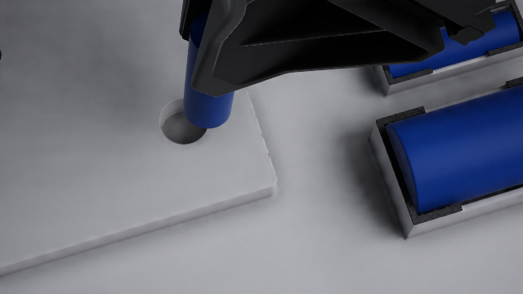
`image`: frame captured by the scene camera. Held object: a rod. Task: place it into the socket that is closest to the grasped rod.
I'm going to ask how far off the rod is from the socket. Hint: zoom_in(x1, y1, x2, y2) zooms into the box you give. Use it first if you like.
zoom_in(100, 40, 250, 190)
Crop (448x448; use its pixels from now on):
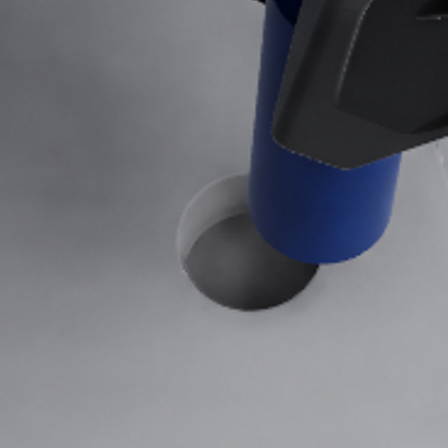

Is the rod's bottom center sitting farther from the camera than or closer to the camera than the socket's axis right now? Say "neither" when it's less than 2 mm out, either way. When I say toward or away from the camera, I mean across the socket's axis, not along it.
Closer

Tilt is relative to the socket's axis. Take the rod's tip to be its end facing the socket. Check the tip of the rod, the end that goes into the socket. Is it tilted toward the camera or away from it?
Toward the camera

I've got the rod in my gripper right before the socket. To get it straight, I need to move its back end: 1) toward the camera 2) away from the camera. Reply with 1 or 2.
1
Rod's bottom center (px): (320, 200)
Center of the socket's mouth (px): (250, 241)
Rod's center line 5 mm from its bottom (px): (322, 180)
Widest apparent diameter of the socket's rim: 145 px
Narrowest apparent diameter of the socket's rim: 135 px
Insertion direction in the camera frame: [-0.04, 0.31, 0.95]
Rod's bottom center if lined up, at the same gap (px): (246, 167)
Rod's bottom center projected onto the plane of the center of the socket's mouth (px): (320, 273)
